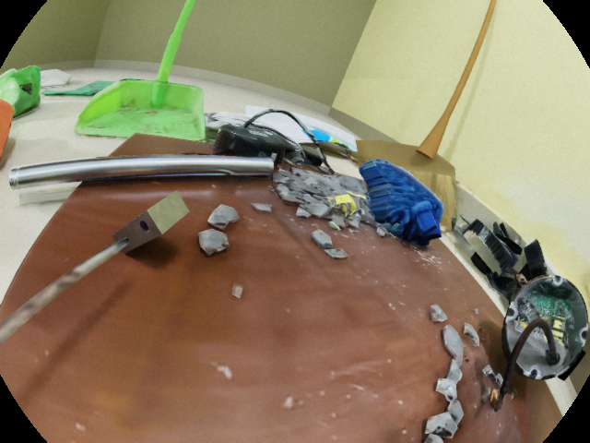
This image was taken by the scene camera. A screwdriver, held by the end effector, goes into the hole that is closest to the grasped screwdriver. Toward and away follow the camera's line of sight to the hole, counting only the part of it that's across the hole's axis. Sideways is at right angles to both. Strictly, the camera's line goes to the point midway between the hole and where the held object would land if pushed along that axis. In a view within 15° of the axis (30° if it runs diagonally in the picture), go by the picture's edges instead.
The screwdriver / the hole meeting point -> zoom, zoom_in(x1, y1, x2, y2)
zoom_in(70, 200, 170, 300)
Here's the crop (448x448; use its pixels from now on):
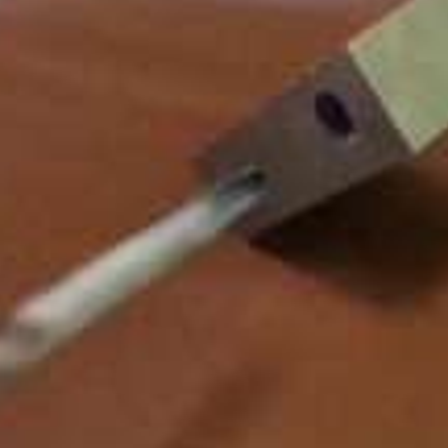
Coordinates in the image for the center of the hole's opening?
(333, 117)
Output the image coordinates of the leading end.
(259, 179)
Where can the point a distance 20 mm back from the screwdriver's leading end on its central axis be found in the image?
(141, 261)
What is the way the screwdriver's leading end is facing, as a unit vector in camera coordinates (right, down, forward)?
[0.18, -0.39, 0.90]
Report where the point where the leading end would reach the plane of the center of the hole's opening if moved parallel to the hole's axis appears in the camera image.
(348, 108)
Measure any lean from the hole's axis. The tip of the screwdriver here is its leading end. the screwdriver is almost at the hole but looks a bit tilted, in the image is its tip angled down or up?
its tip is angled down.
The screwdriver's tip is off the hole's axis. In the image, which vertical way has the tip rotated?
Down
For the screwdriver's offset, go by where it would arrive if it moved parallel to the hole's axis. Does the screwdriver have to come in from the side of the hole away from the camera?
No
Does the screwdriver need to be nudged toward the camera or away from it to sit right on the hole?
Away from it
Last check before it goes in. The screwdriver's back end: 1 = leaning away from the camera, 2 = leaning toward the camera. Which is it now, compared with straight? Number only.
2
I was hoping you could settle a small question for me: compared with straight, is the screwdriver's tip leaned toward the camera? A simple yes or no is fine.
No
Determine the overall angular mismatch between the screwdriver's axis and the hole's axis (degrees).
5
